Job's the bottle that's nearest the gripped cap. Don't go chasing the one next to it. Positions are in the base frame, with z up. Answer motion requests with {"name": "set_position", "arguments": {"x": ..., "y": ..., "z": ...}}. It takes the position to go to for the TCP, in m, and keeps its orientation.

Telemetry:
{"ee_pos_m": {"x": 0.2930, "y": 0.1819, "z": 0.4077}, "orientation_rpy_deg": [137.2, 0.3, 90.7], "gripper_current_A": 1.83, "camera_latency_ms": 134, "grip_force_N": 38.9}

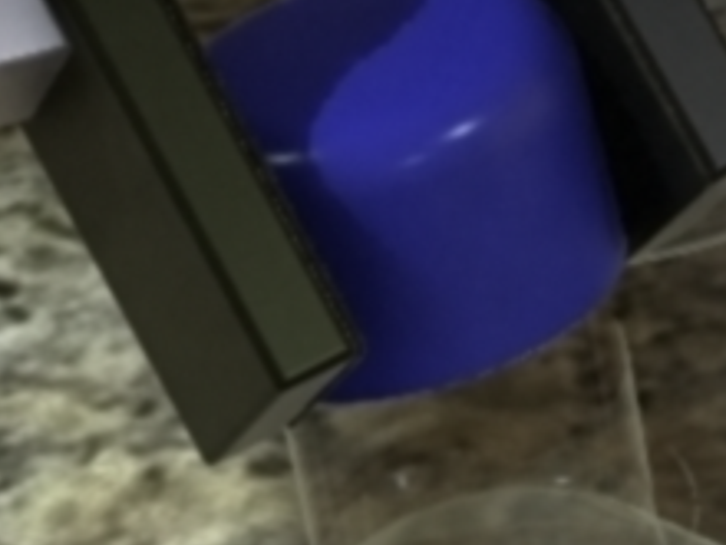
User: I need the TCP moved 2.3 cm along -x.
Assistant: {"name": "set_position", "arguments": {"x": 0.2700, "y": 0.1819, "z": 0.4077}}

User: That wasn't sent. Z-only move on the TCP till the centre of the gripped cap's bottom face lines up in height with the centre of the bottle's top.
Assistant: {"name": "set_position", "arguments": {"x": 0.2930, "y": 0.1819, "z": 0.4027}}
